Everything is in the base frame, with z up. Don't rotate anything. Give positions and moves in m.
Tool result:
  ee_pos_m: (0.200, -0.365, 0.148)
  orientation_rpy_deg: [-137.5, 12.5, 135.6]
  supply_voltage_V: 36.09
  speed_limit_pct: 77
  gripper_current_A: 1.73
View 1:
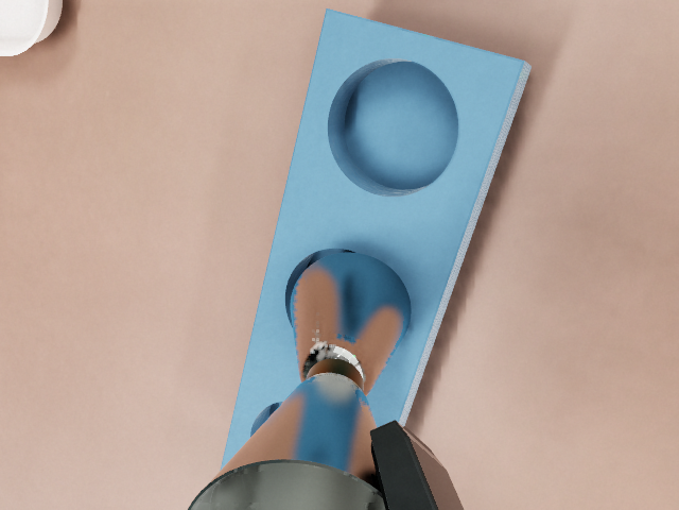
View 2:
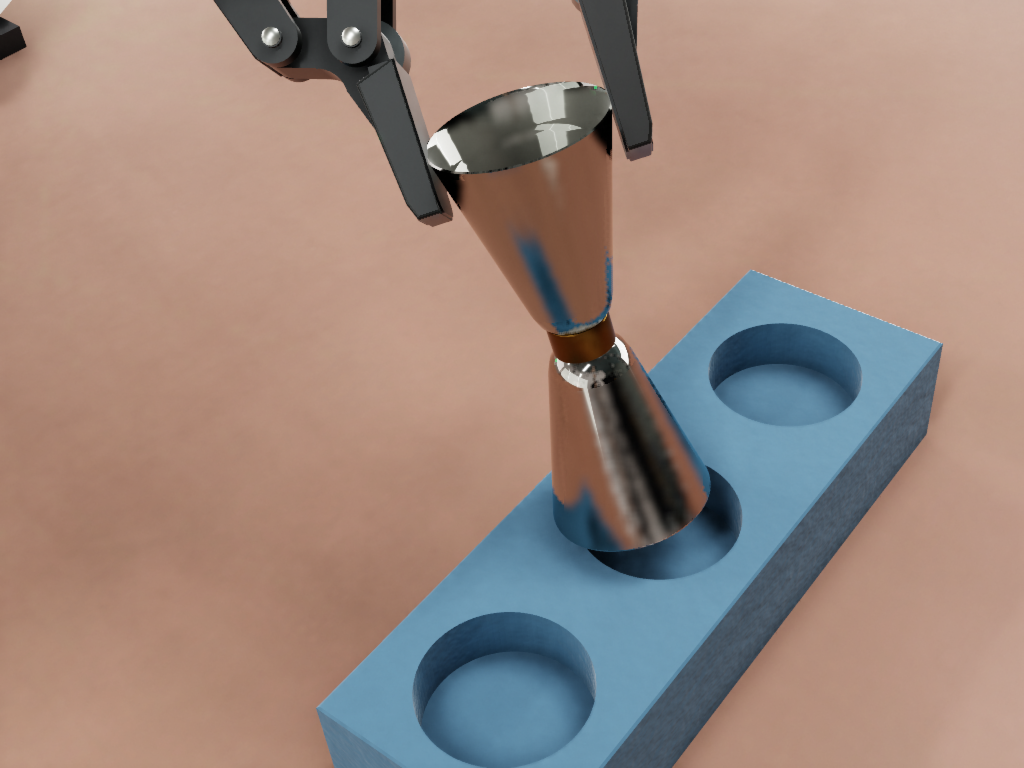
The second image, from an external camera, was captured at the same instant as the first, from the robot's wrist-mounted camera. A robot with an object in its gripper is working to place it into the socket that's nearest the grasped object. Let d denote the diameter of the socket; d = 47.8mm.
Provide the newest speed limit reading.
77%

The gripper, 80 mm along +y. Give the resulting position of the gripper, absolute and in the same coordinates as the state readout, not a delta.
(0.200, -0.285, 0.148)

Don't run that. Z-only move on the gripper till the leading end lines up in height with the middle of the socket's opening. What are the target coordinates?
(0.200, -0.365, 0.140)
